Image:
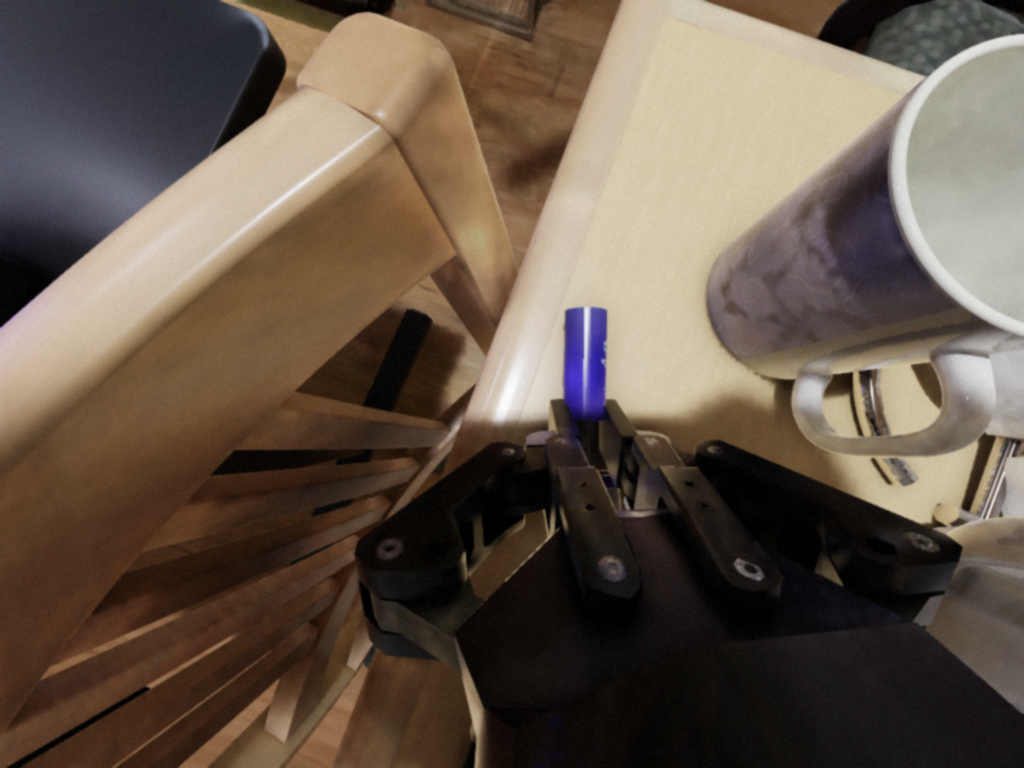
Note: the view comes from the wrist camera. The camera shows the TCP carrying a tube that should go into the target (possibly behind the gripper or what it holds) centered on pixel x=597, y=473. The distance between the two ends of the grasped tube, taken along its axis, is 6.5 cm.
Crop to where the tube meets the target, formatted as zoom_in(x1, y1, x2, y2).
zoom_in(500, 330, 660, 490)
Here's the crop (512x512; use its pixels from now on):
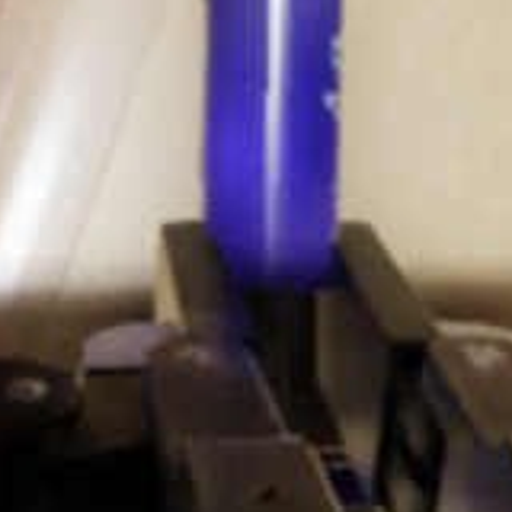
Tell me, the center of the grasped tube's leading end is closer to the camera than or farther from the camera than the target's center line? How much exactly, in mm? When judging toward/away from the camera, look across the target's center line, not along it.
Hard to tell from this view: probably between 9 mm closer and 3 mm farther. I'd look again from closer, or from another side.
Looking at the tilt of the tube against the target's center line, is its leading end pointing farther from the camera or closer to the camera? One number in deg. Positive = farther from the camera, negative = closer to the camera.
4
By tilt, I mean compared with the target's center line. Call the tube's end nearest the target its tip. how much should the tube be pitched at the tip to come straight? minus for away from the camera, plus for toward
+4°
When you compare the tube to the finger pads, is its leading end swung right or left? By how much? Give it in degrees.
left, 2°
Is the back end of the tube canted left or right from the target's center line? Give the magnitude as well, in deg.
right, 5°
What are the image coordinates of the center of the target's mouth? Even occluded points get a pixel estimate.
[310, 458]
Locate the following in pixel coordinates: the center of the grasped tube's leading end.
[266, 420]
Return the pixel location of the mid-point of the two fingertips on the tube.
[258, 288]
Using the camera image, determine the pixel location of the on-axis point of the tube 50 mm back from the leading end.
[274, 48]
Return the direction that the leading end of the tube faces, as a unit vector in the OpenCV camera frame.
[-0.02, 1.00, 0.00]
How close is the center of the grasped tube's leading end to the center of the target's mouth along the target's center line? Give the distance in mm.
5 mm
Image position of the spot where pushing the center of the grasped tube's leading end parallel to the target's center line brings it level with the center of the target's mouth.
[268, 461]
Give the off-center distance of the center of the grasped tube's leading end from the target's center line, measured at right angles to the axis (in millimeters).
6 mm
